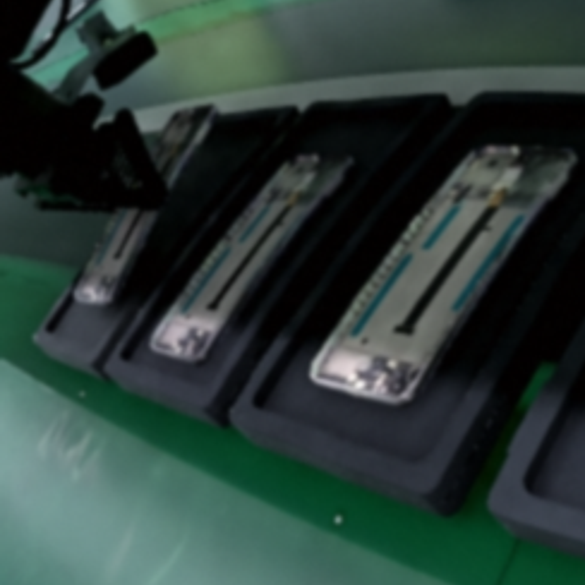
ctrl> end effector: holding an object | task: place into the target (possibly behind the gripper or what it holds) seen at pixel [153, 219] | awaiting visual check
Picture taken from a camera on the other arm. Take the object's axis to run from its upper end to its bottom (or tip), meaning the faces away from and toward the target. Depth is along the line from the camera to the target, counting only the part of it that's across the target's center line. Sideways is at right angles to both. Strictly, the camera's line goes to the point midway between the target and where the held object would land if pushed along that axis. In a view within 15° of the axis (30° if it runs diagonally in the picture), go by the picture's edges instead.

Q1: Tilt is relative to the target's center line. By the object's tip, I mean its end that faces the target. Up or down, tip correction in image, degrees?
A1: Down 11°
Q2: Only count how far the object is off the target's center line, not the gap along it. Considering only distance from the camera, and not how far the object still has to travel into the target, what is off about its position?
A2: It is too close to the camera
